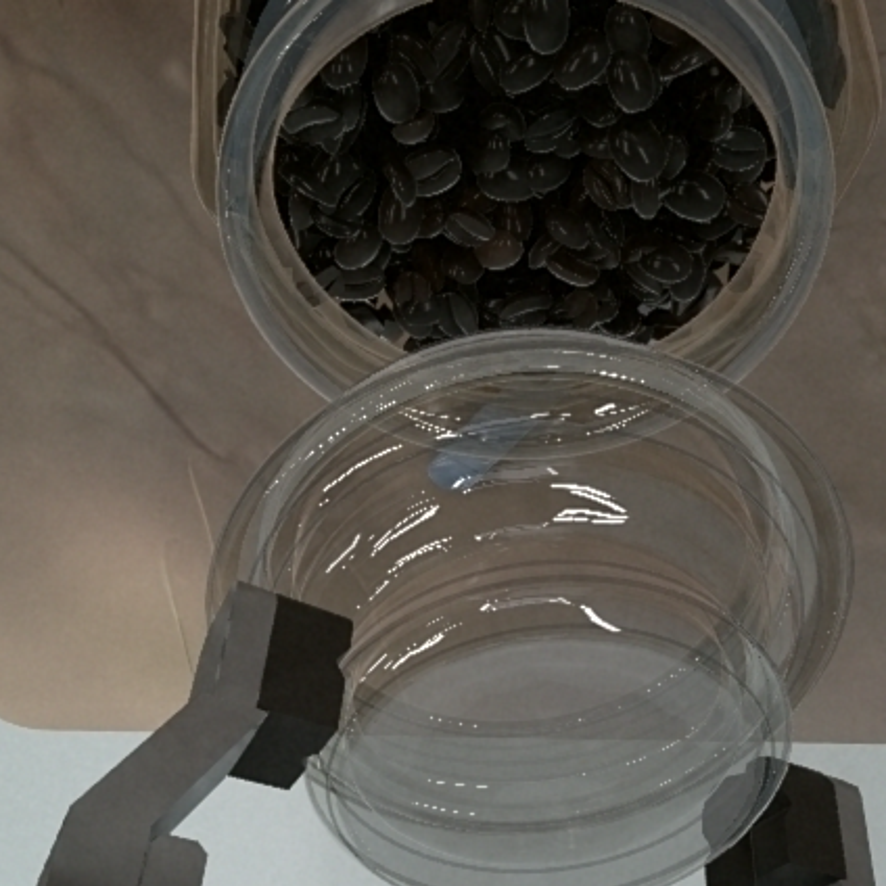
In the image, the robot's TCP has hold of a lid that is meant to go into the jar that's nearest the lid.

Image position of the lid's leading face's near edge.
[519, 321]
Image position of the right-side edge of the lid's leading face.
[772, 551]
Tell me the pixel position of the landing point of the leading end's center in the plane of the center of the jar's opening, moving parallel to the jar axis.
[524, 375]
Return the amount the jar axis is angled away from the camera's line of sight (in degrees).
39
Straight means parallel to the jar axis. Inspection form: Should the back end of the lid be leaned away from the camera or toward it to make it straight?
The back end should be leaned 15° away from the camera.
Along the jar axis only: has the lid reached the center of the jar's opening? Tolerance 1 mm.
No
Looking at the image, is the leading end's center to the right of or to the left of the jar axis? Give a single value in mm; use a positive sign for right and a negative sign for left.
2
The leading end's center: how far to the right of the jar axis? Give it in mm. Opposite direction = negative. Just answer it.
2
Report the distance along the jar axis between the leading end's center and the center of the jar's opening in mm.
41 mm
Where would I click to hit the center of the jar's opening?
[518, 263]
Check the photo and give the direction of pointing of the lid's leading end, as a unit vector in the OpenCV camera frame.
[-0.04, -0.69, 0.72]
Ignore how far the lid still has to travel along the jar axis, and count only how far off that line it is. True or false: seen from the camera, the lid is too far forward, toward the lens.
False
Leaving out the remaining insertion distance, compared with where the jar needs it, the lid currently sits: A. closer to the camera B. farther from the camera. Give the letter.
B
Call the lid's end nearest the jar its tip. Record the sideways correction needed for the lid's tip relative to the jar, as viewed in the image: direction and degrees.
Right, 6°
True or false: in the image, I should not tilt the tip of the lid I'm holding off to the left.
True
